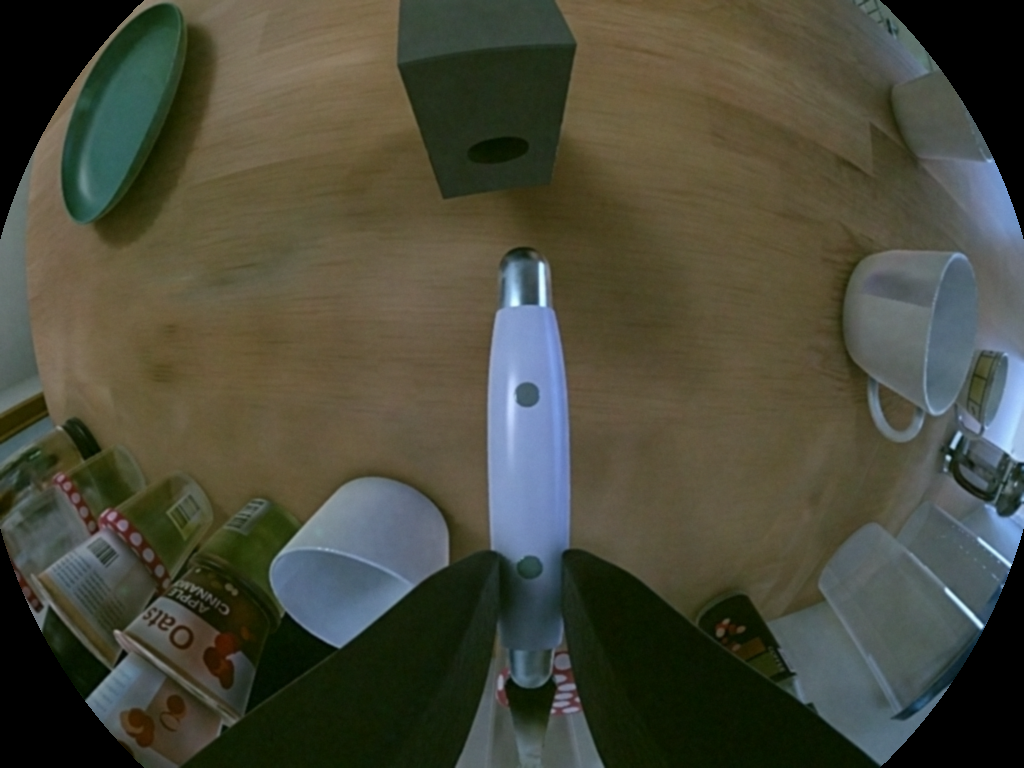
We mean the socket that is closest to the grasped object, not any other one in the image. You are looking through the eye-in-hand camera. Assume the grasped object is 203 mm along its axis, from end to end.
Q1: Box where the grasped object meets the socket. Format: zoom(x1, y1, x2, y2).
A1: zoom(200, 0, 720, 520)
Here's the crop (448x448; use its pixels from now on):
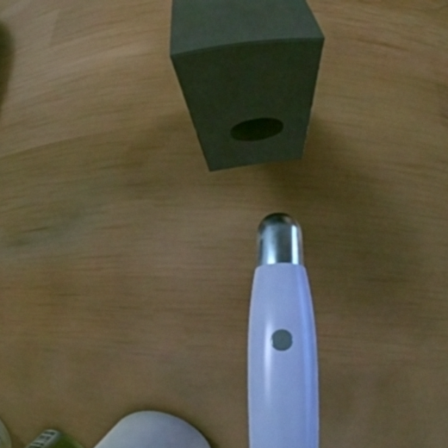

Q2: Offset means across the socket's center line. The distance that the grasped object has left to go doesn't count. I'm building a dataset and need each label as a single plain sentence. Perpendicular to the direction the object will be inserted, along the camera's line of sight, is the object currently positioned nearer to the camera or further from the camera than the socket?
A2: It is positioned nearer to the camera.

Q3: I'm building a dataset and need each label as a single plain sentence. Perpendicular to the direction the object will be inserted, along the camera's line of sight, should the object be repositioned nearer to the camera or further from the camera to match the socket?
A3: It should be repositioned further from the camera.

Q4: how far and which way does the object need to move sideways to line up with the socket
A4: 1.8 mm left

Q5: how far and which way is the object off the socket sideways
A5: 1.8 mm right

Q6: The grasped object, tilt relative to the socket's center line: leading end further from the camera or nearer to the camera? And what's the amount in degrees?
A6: further, 11°

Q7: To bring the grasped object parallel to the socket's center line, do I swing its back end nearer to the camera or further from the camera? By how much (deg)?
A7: further, 11°

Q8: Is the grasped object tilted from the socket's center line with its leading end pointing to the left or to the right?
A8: right

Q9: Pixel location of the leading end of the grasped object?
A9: [278, 214]

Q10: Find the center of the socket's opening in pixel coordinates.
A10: [256, 130]

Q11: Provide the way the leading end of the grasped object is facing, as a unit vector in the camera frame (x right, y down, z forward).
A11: [-0.01, -0.98, 0.21]

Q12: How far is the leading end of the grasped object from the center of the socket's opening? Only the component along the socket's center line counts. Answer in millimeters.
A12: 34.2 mm

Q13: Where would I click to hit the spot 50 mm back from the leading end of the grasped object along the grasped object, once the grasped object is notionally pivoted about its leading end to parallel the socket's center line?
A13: [306, 388]

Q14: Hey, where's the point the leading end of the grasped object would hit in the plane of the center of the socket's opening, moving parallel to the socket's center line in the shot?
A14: [261, 124]

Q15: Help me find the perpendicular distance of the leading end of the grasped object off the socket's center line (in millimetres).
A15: 3.3 mm
